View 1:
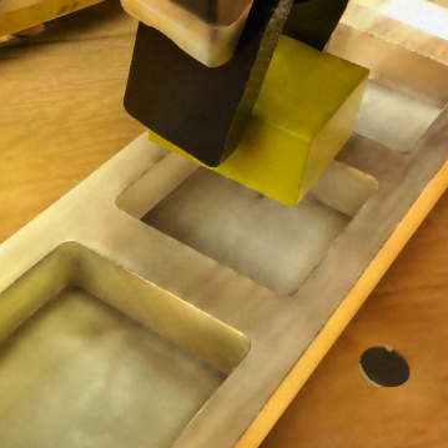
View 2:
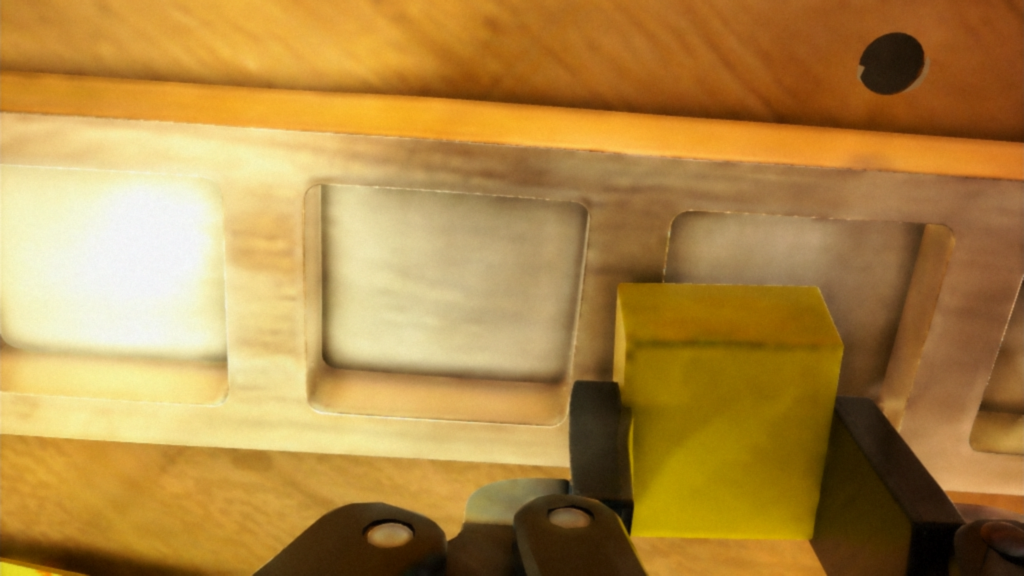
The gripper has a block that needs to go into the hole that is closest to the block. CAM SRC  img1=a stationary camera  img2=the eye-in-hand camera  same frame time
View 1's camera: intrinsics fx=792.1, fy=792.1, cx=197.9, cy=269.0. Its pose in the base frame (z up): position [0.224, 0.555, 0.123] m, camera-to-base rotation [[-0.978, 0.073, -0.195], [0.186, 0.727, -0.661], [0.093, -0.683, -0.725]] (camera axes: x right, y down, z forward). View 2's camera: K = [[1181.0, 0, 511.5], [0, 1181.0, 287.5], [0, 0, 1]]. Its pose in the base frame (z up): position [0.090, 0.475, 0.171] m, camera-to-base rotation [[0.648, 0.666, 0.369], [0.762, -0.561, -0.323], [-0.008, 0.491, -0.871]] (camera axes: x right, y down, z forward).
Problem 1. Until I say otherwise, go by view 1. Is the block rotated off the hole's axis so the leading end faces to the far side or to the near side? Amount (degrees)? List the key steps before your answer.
Leading end at x=252, y=138
10 mm back along its center line: x=260, y=96
If it were straight, that would be at x=259, y=95
The difference has a component of 0.2 px to the near side
At about 2.98 px/mm, that's 0.2 / 2.98 = 0.1 mm
Its back end leans asin(0.1 / 10) = 1° that way, so its leading end points to the far side
Final answer: far side, 1 degree
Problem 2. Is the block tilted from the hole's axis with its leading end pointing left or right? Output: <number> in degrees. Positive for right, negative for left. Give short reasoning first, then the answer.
Leading end at x=252, y=138
10 mm back along its center line: x=260, y=96
If it were straight, that would be at x=259, y=95
The difference has a component of 1.4 px right
At about 5.26 px/mm, that's 1.4 / 5.26 = 0.3 mm
Its back end leans asin(0.3 / 10) = 2° that way, so its leading end points left
Final answer: -2
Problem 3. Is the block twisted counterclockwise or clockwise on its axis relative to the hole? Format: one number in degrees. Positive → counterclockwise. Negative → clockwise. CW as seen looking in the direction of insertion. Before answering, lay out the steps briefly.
Across its leading end, its midline runs from x=182, y=107 to x=325, y=170
Matched to the hole, that would run from x=185, y=104 to x=323, y=173
So it's rolled about 3° counterclockwise
Final answer: 3
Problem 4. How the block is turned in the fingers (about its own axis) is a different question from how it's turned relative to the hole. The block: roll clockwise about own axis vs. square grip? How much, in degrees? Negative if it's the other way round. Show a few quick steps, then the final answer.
Across its leading end, its midline runs from x=182, y=107 to x=325, y=170
Square in the fingers, that would run from x=184, y=105 to x=323, y=172
So it's rolled about 3° counterclockwise
Final answer: -3
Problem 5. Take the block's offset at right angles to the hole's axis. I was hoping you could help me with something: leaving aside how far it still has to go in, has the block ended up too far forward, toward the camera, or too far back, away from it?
back
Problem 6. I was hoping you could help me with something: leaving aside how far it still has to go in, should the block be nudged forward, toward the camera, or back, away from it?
forward
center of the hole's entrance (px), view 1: x=251, y=192
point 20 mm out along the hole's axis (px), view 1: x=267, y=105
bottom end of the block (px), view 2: x=708, y=380
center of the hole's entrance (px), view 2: x=790, y=334
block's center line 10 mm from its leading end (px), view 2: x=718, y=419
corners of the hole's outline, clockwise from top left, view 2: x=673, y=206, x=957, y=224, x=894, y=448, x=639, y=433
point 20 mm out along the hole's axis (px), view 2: x=820, y=414
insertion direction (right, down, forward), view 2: [0.01, -0.49, 0.87]
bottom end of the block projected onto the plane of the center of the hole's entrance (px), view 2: x=705, y=369
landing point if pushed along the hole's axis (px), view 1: x=250, y=149
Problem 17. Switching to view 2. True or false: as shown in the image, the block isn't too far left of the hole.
False
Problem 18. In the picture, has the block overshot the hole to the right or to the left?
It has overshot to the left.
